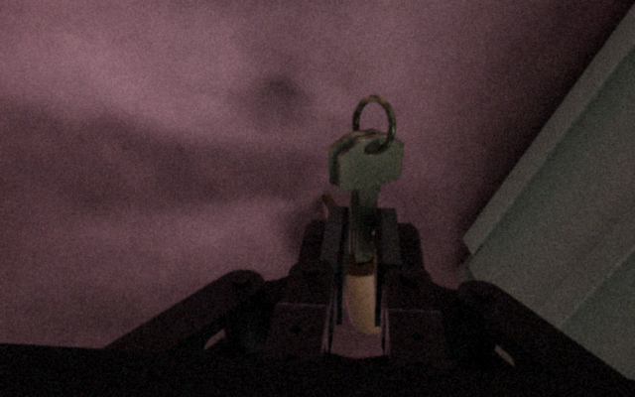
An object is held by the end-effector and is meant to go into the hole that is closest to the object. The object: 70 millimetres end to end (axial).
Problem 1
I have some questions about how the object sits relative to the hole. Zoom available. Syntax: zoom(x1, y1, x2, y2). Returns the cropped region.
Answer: zoom(320, 190, 420, 290)
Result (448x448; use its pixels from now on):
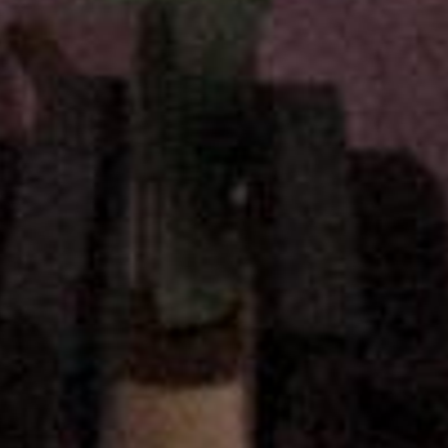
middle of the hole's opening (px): x=190, y=301
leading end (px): x=178, y=299
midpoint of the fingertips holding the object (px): x=185, y=234
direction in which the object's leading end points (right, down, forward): [0.03, 0.66, 0.75]
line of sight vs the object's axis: 35.7°
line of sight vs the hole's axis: 42.0°
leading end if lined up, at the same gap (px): x=184, y=267
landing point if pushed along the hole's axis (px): x=185, y=333
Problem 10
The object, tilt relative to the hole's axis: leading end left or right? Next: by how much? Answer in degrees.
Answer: left, 7.4°
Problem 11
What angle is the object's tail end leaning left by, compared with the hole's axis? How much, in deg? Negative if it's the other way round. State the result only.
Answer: -7.4
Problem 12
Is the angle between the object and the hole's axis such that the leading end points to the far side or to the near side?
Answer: far side
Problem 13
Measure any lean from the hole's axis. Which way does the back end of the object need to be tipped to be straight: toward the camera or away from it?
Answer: The back end needs to be tipped away from the camera.
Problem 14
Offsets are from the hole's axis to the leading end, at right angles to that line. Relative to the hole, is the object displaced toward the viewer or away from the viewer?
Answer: Toward the viewer
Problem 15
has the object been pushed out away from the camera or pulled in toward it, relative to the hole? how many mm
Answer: pulled in toward the camera, 3 mm
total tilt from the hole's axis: 10.2°
